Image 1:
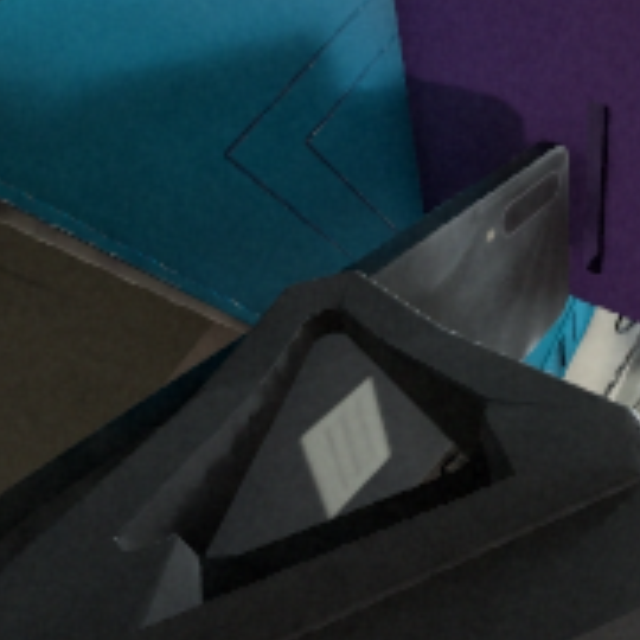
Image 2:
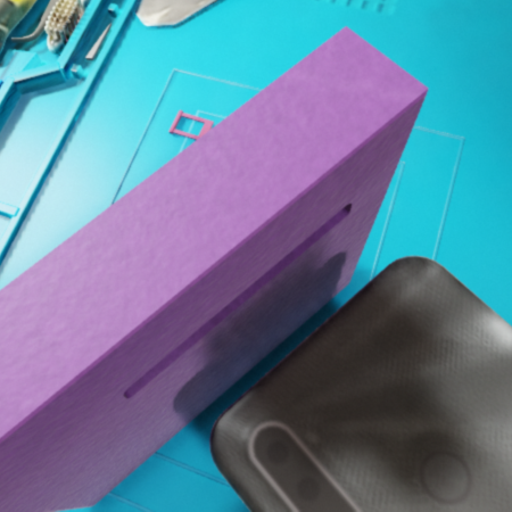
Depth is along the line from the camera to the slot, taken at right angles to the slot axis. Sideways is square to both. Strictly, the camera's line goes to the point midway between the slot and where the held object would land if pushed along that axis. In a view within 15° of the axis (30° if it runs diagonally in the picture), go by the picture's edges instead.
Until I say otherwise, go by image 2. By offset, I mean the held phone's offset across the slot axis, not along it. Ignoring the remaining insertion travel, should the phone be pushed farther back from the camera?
No.
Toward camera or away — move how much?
6.0 mm toward the camera.
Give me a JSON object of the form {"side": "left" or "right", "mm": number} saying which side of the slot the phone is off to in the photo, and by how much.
{"side": "right", "mm": 5.3}
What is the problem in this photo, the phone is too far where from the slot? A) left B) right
B
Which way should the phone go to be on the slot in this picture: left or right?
left
